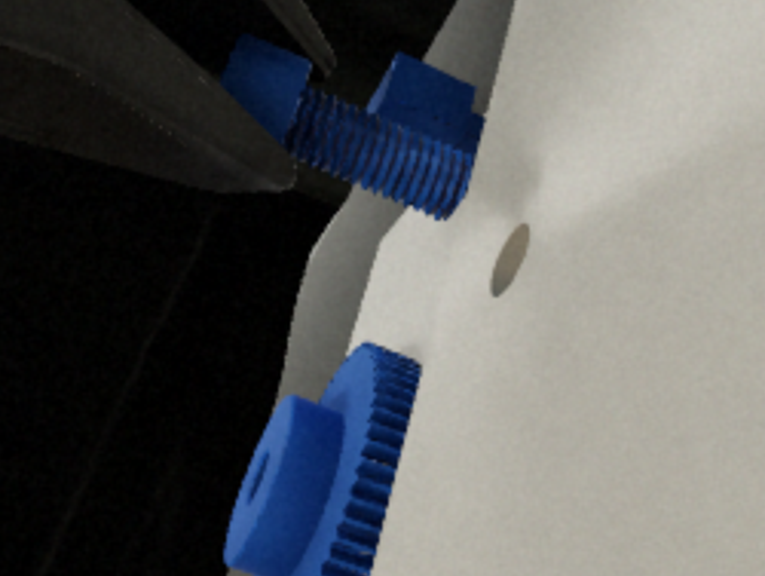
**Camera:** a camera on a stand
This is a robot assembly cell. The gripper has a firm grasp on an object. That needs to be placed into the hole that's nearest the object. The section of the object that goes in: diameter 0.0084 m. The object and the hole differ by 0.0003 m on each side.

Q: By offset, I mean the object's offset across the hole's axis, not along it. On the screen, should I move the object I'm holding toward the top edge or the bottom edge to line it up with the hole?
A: bottom
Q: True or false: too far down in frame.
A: False
